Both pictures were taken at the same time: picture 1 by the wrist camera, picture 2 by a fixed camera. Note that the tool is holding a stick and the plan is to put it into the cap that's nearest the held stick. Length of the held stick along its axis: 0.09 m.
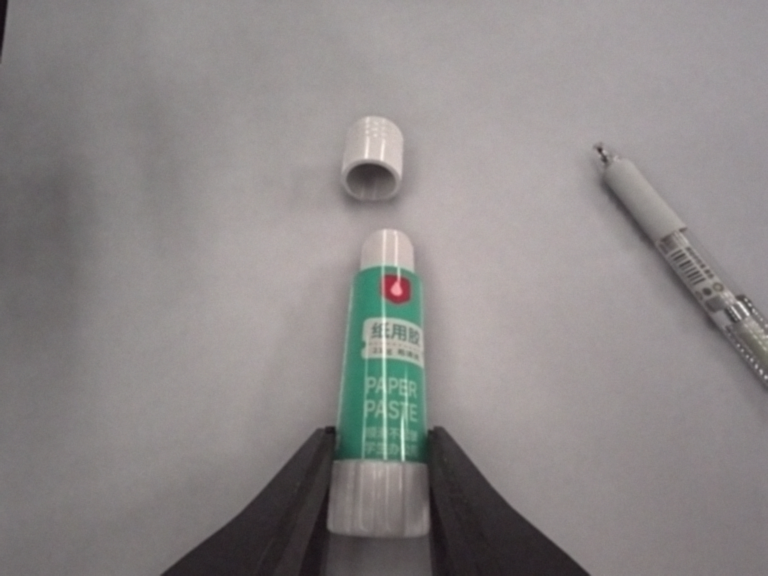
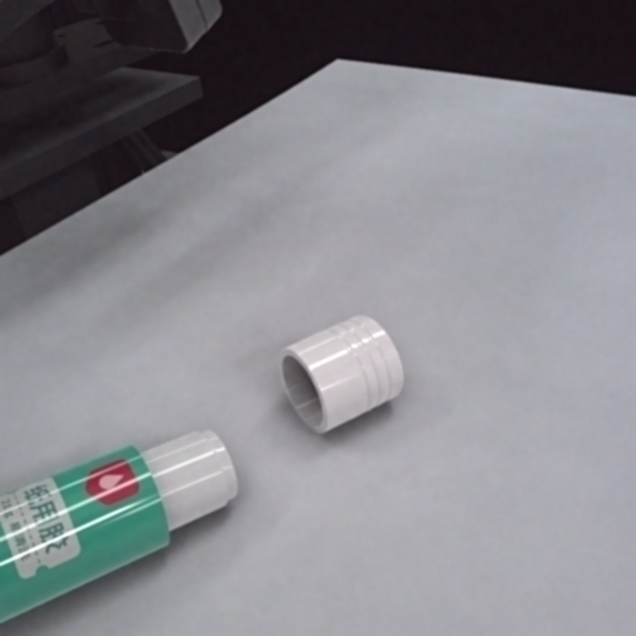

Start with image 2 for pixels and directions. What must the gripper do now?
Swing the stick's back end 3° down in the image and 5° away from the camera, pivoting on its leading end. Move the stick 8 mm up in the image and 4 mm away from the camera. Then guide it straight in.
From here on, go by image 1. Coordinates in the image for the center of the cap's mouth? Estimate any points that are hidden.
(371, 182)
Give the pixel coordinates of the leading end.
(388, 244)
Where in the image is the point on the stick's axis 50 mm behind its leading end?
(383, 370)
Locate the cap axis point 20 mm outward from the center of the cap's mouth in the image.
(367, 220)
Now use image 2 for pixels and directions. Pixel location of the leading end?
(220, 463)
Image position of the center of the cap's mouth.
(301, 391)
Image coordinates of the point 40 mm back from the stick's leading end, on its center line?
(59, 532)
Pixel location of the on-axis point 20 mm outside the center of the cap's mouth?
(236, 422)
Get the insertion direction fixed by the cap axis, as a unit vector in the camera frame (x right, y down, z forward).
[0.84, -0.36, 0.40]
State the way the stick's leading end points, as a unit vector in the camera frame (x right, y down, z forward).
[0.83, -0.28, 0.47]
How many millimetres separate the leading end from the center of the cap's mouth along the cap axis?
29 mm
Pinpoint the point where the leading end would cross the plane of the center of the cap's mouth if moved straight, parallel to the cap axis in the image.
(319, 414)
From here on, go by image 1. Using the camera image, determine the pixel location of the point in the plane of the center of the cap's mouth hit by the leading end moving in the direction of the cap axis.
(391, 187)
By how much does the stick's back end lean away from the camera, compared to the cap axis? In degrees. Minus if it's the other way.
-6
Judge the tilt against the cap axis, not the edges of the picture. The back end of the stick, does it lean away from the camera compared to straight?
No
